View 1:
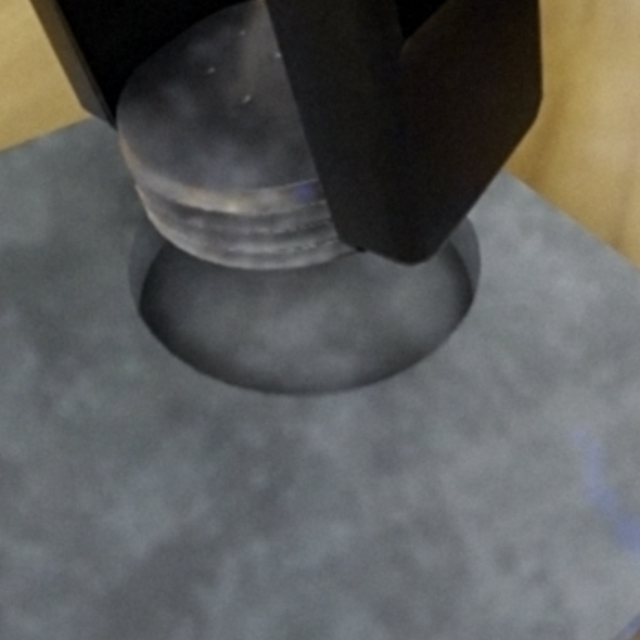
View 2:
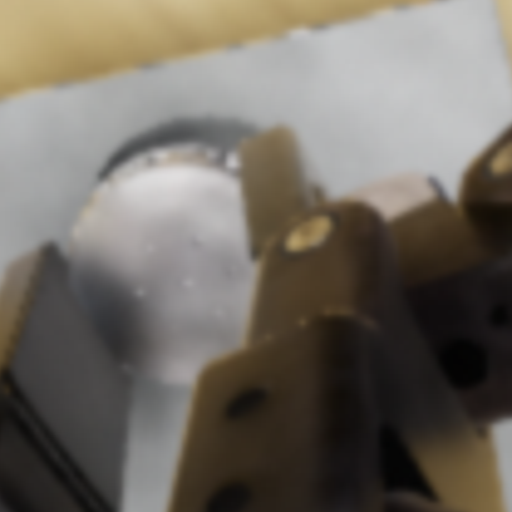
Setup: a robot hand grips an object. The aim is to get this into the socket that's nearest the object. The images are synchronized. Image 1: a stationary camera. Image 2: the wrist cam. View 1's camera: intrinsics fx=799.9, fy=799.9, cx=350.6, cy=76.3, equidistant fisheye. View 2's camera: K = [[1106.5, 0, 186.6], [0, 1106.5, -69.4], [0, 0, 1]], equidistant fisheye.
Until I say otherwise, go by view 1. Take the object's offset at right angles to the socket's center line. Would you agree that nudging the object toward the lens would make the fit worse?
No
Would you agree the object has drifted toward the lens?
No
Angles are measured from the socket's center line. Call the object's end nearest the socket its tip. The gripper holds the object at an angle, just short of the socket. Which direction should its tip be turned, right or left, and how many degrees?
Left, 8 degrees
